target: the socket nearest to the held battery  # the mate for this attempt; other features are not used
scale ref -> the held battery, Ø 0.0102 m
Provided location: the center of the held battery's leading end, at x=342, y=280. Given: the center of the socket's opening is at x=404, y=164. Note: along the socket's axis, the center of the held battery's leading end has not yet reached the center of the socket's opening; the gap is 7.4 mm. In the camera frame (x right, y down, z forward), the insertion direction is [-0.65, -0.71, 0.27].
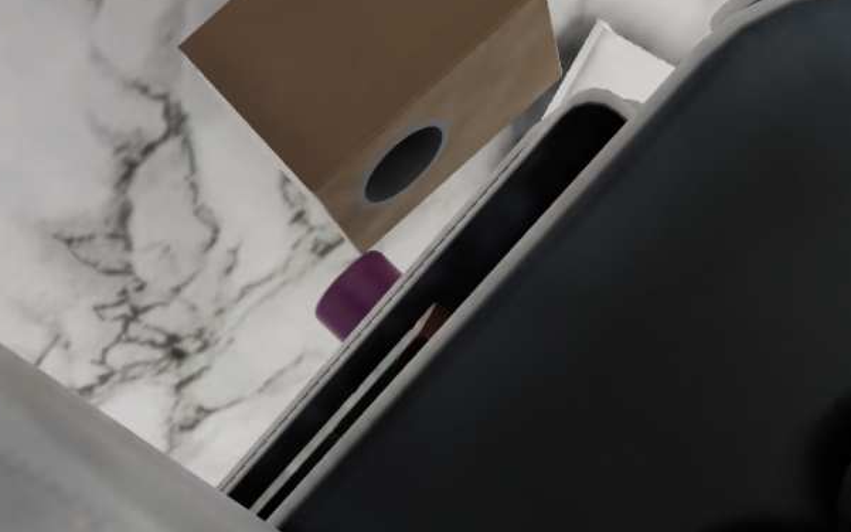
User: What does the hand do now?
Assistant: Swing the held battery's back end 4° left and 9° to the near side, pivoting on its leading end. Move the held battery 13.9 mm right and 5.9 mm to the far side. Then slide it straight in.
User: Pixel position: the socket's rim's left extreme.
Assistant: x=367, y=199
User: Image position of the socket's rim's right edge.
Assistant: x=441, y=130
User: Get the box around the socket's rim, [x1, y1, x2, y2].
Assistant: [365, 126, 442, 201]
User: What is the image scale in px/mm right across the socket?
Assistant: 8.7
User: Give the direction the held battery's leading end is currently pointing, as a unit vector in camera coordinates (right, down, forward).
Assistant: [-0.72, -0.68, 0.13]
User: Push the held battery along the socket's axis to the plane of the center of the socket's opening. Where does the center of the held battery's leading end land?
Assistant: x=300, y=234
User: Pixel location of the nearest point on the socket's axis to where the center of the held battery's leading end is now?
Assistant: x=445, y=208
